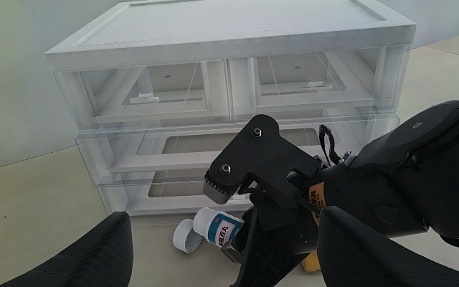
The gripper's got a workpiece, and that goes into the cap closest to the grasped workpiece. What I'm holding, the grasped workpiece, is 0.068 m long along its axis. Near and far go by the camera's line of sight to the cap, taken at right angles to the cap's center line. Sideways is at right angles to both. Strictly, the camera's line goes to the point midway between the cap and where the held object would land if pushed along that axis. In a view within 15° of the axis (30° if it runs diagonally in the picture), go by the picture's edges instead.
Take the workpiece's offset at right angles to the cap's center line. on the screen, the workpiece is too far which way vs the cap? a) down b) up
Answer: b
